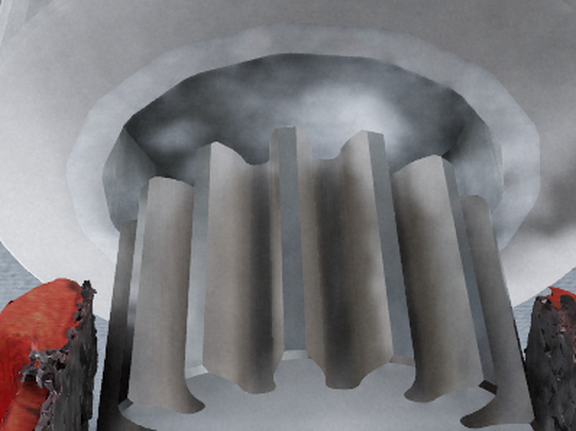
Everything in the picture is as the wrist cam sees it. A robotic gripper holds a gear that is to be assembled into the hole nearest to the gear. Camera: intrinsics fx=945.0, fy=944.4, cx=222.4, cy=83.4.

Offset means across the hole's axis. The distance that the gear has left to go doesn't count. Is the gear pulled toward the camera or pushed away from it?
pushed
